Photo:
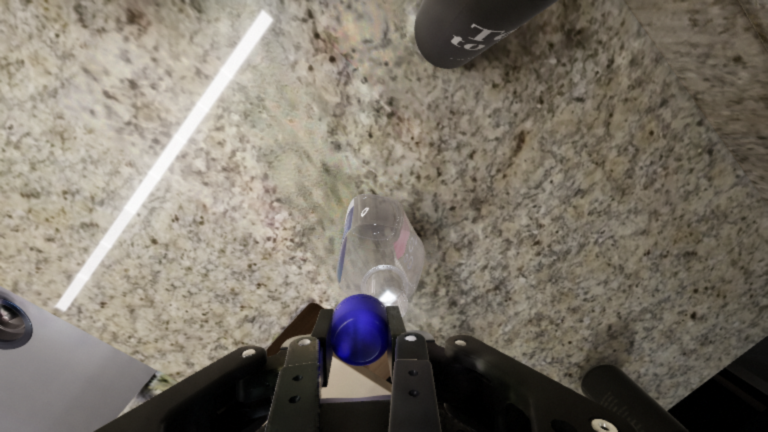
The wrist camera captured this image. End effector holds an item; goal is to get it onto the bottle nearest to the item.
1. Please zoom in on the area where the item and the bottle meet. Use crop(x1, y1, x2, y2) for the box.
crop(280, 240, 450, 410)
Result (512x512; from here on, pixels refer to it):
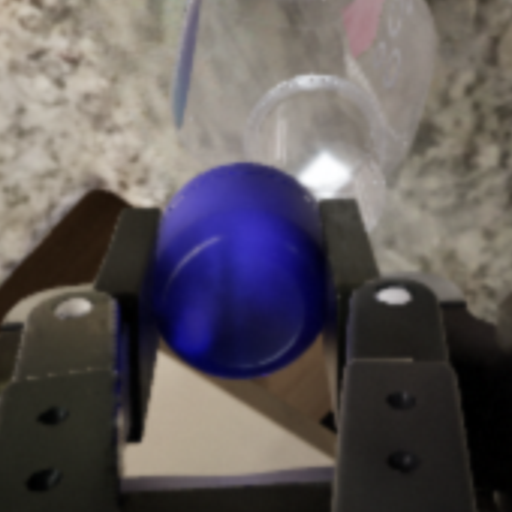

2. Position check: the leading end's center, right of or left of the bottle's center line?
left

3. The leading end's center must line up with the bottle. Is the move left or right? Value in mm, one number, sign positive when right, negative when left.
+15.7

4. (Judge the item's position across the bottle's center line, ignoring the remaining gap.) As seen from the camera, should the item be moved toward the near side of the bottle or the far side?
far

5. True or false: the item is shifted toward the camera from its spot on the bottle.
True

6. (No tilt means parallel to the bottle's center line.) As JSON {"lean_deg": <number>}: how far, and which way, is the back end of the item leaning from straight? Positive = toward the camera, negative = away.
{"lean_deg": 6}

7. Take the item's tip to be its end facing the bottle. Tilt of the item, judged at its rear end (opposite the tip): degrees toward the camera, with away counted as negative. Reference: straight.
6°
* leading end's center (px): (242, 240)
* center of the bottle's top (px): (323, 197)
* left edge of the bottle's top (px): (259, 202)
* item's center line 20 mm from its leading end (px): (242, 308)
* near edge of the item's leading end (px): (237, 161)
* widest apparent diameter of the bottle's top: 128 px
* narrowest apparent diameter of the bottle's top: 110 px
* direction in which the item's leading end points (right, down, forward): [-0.08, -0.18, 0.98]
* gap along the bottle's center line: 13.8 mm
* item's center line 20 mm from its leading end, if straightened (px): (241, 319)
